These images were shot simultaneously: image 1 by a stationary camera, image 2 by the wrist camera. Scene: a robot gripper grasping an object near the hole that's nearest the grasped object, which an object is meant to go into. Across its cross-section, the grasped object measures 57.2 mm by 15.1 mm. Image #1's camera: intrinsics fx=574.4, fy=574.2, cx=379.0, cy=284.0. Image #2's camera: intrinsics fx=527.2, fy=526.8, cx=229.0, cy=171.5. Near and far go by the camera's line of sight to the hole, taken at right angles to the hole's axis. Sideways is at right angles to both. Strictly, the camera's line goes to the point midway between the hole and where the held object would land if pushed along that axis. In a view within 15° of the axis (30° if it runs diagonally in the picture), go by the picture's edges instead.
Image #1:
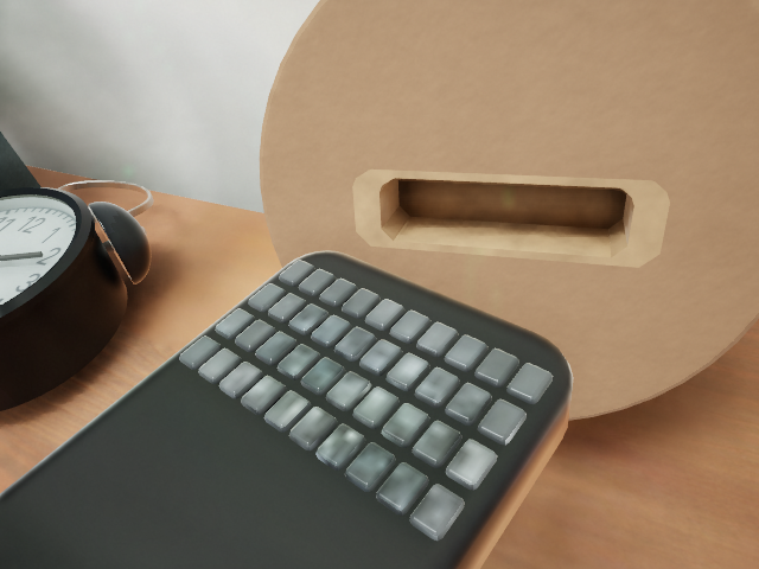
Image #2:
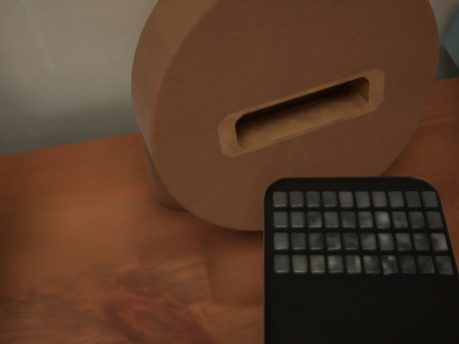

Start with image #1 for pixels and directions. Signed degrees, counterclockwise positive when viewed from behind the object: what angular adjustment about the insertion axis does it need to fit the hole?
+2
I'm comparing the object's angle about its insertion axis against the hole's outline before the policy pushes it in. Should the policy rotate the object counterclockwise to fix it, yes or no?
Yes.
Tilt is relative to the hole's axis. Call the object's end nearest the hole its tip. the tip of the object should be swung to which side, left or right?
left
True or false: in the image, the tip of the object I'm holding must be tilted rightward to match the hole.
False
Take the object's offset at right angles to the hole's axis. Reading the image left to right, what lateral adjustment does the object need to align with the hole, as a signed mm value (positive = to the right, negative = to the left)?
+5.0 mm
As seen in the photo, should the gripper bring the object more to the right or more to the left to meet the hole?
It should bring it more to the right.
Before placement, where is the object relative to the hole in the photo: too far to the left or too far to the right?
It's too far to the left.
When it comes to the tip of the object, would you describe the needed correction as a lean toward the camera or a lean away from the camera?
Away
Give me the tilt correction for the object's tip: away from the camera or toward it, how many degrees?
Away from the camera, 21°
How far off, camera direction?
2.7 mm too far from the camera.
